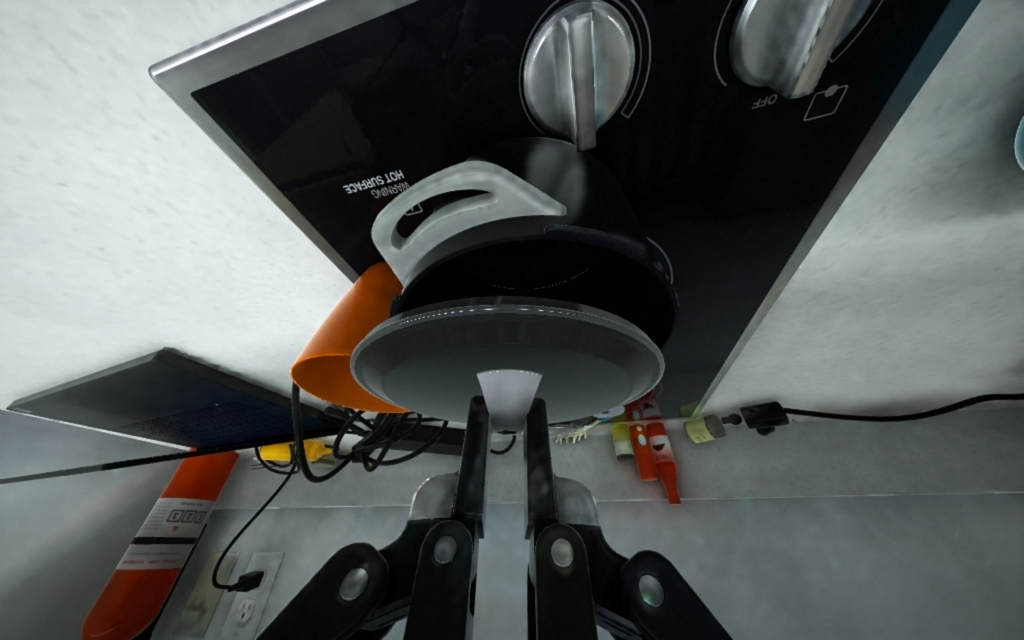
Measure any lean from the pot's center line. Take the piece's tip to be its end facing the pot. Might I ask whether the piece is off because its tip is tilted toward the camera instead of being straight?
Yes
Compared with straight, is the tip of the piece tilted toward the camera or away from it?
The tip is tilted 5° toward the camera.
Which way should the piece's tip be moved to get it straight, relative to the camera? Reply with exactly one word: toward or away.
away
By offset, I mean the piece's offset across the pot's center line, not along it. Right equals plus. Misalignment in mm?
-11 mm
